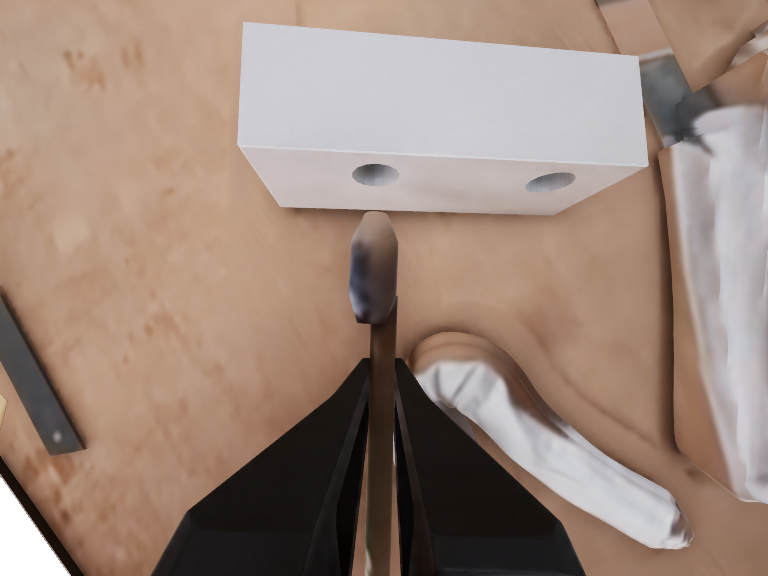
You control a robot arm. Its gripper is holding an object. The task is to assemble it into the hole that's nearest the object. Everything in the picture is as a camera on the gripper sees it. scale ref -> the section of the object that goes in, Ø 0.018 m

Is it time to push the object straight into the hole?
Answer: Not yet. Shift the object 3.7 mm to the far side. Then push it straight in.
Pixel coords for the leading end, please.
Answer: (375, 214)
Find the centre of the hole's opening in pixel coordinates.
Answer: (375, 175)
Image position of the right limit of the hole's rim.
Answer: (399, 176)
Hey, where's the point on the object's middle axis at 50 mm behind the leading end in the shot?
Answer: (371, 347)
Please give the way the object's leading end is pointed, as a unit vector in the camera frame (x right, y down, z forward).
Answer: [0.03, -1.00, 0.07]
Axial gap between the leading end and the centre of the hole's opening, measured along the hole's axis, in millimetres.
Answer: 17.4 mm
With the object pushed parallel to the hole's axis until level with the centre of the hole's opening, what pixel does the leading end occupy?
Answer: (375, 171)
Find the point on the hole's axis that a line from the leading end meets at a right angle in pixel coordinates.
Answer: (375, 218)
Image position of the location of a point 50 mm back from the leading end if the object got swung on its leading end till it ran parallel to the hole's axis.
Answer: (376, 347)
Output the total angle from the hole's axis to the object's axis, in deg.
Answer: 2°
